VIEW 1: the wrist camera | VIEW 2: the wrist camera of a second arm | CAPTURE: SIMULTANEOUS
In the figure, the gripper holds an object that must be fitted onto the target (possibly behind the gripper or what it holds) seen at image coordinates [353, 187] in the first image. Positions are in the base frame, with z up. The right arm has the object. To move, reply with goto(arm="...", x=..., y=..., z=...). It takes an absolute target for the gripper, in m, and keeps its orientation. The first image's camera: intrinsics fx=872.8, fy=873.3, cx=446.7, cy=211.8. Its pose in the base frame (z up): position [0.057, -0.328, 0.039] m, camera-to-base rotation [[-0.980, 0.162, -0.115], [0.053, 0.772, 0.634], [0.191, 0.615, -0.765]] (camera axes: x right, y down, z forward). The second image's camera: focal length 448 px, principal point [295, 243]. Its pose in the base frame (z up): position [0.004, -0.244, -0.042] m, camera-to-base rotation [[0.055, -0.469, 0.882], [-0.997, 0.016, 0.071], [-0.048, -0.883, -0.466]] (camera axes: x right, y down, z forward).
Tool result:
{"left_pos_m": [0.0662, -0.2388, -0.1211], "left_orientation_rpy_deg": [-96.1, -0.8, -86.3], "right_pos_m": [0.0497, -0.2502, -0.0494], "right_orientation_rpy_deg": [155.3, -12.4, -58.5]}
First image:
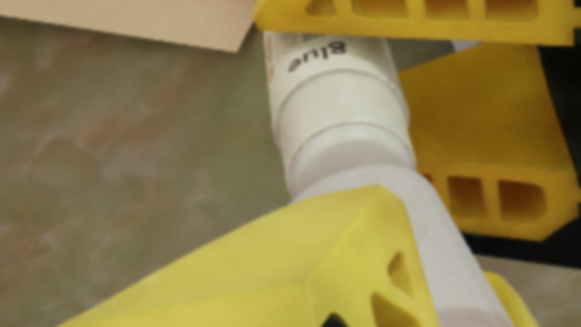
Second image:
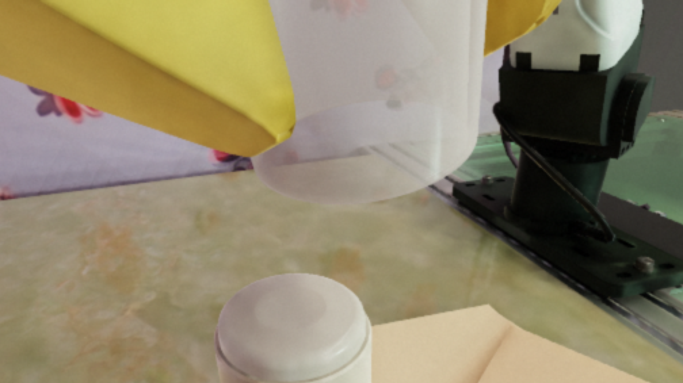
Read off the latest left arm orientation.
[-96.1, -0.8, -86.3]
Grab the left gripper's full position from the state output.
[0.0662, -0.2388, -0.1211]
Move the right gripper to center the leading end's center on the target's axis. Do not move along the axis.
goto(arm="right", x=0.0486, y=-0.2411, z=-0.0494)
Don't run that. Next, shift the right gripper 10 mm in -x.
goto(arm="right", x=0.0397, y=-0.2502, z=-0.0494)
